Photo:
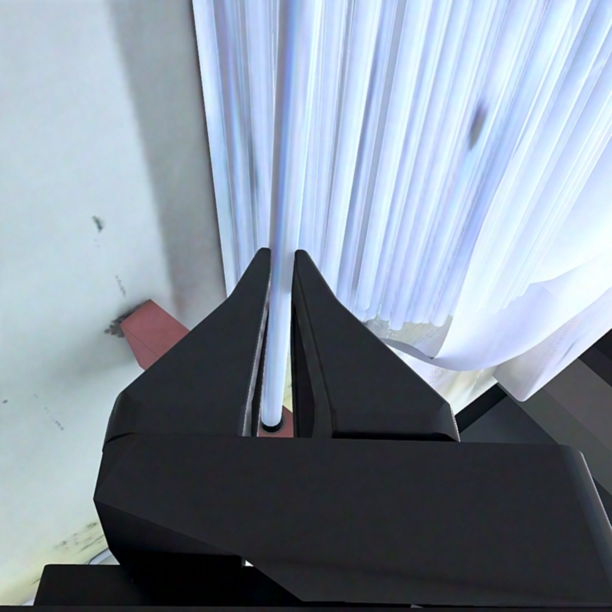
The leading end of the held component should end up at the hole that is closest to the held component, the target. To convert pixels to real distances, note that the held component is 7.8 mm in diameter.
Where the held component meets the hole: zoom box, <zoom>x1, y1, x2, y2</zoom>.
<zoom>200, 370, 300, 470</zoom>
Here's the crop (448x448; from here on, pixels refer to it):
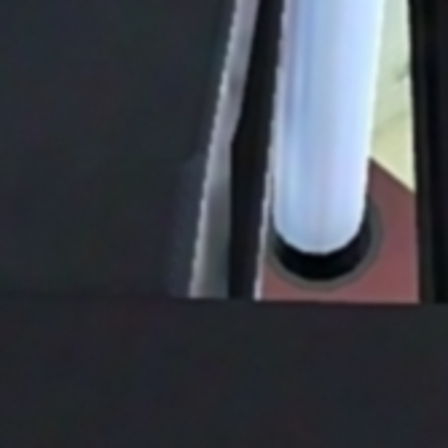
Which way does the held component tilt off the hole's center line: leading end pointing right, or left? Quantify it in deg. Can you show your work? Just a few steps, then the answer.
Leading end at (317, 215)
20 mm back along its center line: (326, 93)
If it were straight, that would be at (307, 113)
The difference has a component of 20.9 px right
At about 12.55 px/mm, that's 20.9 / 12.55 = 1.7 mm
Its tail end leans asin(1.7 / 20) = 5° that way, so its leading end points left
Answer: 5 degrees left
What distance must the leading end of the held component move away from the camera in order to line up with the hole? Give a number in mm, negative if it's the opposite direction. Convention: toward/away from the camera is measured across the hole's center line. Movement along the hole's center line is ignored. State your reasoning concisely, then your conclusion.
Leading end at (317, 215), hole at (321, 232)
Gap along the axis ≈ 3.4 mm
Pushed straight in, it lands at (319, 230)
Its miss has a component of 2.0 px farther from the camera
Scale that way ≈ 10.73 px/mm
Offset = 2.0 / 10.73 = 0.2 mm
Answer: -0.2
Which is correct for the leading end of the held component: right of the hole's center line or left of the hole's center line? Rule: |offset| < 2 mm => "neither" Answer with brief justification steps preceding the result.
Leading end at (317, 215), hole at (321, 232)
Gap along the axis ≈ 3.4 mm
Pushed straight in, it lands at (319, 230)
Its miss has a component of 1.9 px left
Scale that way ≈ 11.52 px/mm
Offset = 1.9 / 11.52 = 0.2 mm
Answer: neither
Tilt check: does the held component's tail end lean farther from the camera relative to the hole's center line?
Yes
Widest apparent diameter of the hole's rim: 104 px
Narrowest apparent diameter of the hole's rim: 95 px
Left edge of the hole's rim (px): (268, 238)
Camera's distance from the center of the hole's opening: 23.0 cm
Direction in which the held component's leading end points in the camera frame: [-0.08, 0.64, 0.77]
